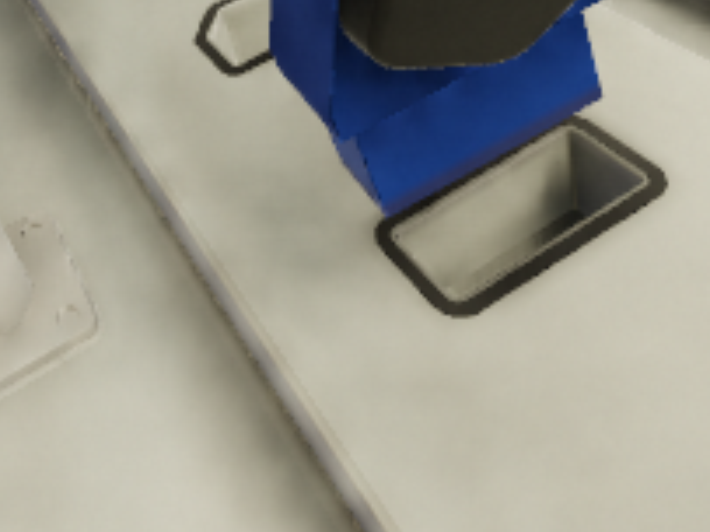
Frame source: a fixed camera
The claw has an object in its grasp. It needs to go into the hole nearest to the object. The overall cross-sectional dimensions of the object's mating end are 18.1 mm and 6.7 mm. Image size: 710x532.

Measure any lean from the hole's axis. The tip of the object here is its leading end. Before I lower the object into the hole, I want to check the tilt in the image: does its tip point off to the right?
Yes
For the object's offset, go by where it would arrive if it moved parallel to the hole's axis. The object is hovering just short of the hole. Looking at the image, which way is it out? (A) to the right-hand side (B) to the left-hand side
B
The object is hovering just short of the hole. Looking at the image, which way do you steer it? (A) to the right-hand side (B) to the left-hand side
A
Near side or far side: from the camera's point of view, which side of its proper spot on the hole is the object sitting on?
Near side
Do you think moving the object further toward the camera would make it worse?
Yes
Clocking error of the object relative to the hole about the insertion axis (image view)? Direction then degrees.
CW 6 deg
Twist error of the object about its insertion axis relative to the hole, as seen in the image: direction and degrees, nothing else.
clockwise 6°
